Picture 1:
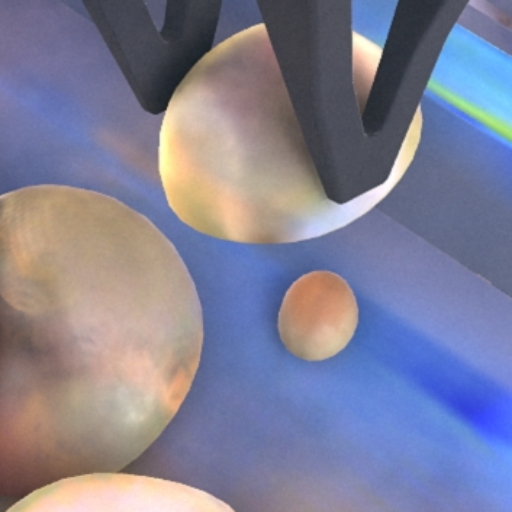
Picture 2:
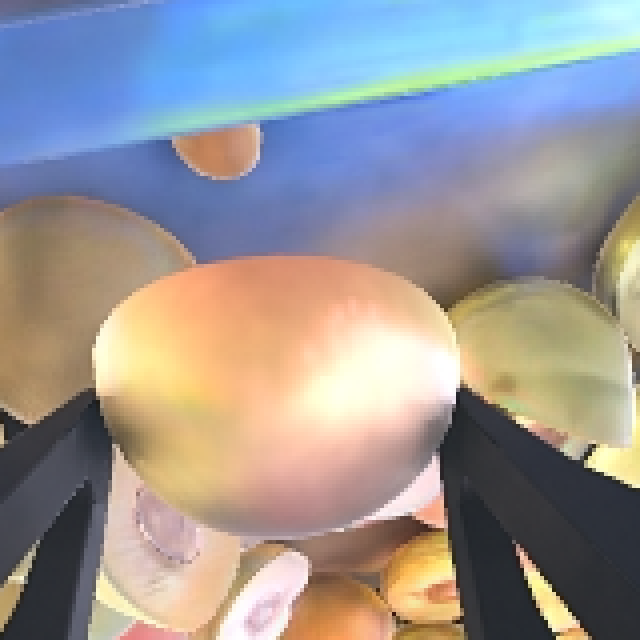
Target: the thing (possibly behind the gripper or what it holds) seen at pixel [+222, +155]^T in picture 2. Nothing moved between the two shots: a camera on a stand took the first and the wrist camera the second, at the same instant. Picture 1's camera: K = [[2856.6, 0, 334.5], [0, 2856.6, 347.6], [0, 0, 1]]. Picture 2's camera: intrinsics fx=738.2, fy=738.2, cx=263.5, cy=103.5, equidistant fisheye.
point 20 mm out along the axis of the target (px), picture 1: (316, 238)
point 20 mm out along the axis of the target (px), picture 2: (244, 216)
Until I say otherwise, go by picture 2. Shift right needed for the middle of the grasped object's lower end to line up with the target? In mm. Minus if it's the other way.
3.1
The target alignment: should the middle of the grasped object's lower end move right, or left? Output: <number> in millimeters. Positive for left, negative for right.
-3.1
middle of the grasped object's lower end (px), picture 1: (292, 148)
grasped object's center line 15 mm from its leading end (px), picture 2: (279, 458)
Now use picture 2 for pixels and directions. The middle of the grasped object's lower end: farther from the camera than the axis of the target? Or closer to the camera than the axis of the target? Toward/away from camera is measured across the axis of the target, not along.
farther
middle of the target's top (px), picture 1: (317, 294)
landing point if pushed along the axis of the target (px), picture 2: (212, 175)
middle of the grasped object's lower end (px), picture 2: (278, 371)
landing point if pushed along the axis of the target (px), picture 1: (296, 301)
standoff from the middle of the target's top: 52.3 mm
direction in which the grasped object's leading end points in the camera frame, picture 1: [0.24, 0.65, 0.72]
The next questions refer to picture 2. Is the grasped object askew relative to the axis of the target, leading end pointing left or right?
right
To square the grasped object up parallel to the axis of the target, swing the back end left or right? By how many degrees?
14.8 deg right
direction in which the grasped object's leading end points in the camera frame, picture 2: [0.00, -0.60, 0.80]
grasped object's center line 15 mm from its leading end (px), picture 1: (273, 97)
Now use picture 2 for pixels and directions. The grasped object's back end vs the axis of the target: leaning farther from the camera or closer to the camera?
farther
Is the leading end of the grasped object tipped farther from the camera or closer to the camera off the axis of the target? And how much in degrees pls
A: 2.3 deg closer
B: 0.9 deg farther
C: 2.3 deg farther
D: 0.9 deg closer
A
